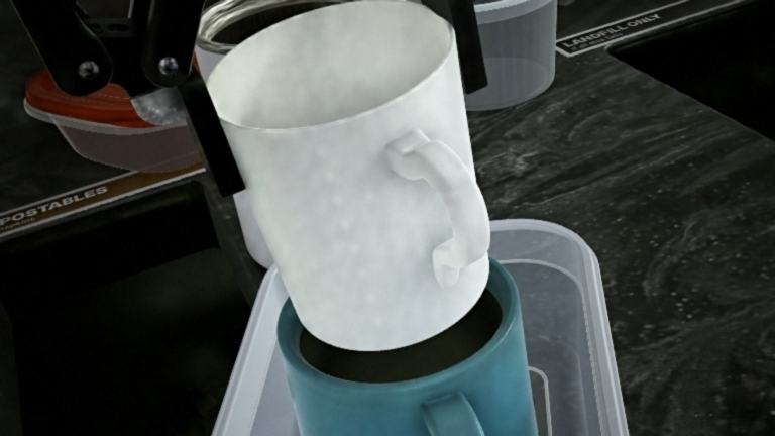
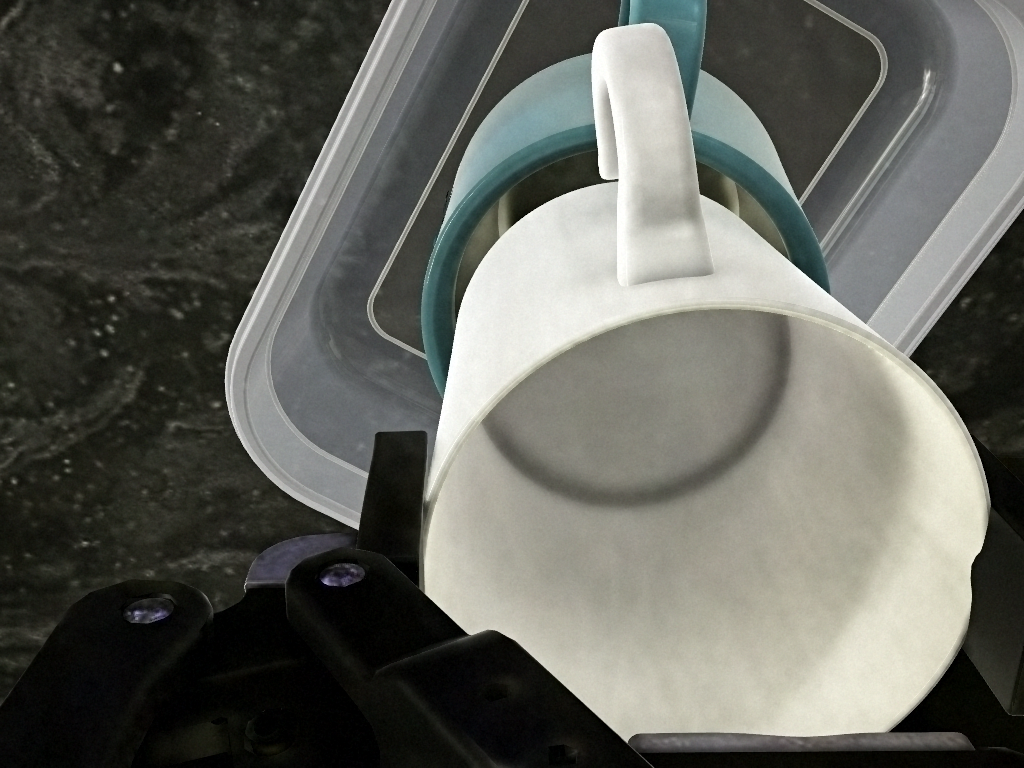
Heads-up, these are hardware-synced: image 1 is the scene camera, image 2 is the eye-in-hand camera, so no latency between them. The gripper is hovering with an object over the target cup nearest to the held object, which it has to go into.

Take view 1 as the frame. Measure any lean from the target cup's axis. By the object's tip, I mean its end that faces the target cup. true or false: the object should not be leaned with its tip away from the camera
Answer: true

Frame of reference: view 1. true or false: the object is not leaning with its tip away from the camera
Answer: false

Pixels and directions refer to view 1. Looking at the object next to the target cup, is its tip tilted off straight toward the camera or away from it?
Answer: Its tip is tilted off away from the camera.

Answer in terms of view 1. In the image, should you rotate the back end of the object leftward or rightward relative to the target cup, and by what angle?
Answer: Rightward, 4°

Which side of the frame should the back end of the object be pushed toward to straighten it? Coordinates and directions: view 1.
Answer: Right
